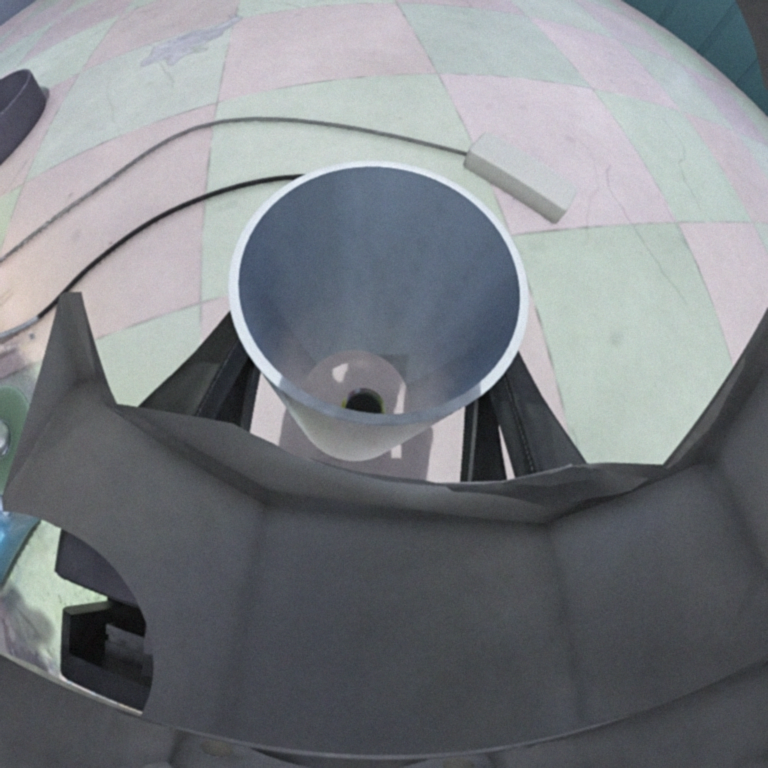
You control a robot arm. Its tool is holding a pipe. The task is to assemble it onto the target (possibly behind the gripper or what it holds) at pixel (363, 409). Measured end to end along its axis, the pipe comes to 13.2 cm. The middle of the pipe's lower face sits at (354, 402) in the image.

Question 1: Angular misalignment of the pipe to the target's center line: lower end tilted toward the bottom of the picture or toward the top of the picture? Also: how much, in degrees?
0°
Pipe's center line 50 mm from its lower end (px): (360, 377)
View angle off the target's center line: 11°
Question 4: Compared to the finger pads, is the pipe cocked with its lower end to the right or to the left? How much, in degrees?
0°
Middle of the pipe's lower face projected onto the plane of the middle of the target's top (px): (354, 403)
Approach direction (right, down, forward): [-0.10, 0.24, 0.97]
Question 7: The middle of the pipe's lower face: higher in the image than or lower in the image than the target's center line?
Higher
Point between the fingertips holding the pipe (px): (373, 306)
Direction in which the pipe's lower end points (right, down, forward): [-0.11, 0.24, 0.96]
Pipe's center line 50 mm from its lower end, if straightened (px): (359, 377)
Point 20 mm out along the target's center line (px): (365, 401)
